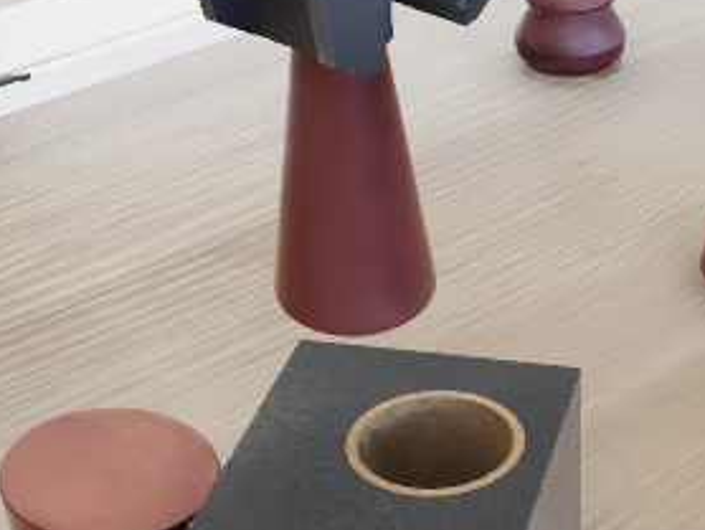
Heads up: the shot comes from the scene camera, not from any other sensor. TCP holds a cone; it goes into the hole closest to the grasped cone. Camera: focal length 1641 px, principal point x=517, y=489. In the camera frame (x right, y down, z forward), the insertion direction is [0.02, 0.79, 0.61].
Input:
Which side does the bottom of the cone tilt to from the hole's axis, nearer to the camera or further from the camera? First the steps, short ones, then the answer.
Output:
If it were straight, the cone would be seen about 60° from end-on
It's seen about 49° from end-on
Its back end leans 60 - 49 = 11° nearer to the camera, so its bottom points further from the camera
Answer: further
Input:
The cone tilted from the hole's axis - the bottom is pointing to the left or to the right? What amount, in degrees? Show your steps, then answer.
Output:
Bottom at x=355, y=283
30 mm back along its center line: x=343, y=119
If it were straight, that would be at x=338, y=100
The difference has a component of 4.2 px to the right
At about 7.12 px/mm, that's 4.2 / 7.12 = 0.6 mm
Its back end leans asin(0.6 / 30) = 1° that way, so its bottom points to the left
Answer: 1 degree left
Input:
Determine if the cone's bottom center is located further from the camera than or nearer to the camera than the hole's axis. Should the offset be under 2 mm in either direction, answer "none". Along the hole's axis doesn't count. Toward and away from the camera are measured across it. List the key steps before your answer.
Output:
Bottom at x=355, y=283, hole at x=435, y=441
Gap along the axis ≈ 28.6 mm
Pushed straight in, it lands at x=369, y=434
Its miss has a component of 11.3 px further from the camera
Scale that way ≈ 3.57 px/mm
Offset = 11.3 / 3.57 = 3.2 mm
Answer: further
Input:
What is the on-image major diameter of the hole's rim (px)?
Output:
157
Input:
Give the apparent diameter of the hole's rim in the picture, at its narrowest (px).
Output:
92
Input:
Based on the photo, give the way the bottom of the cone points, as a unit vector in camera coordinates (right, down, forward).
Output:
[-0.02, 0.67, 0.74]
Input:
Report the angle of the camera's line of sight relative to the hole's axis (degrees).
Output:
54
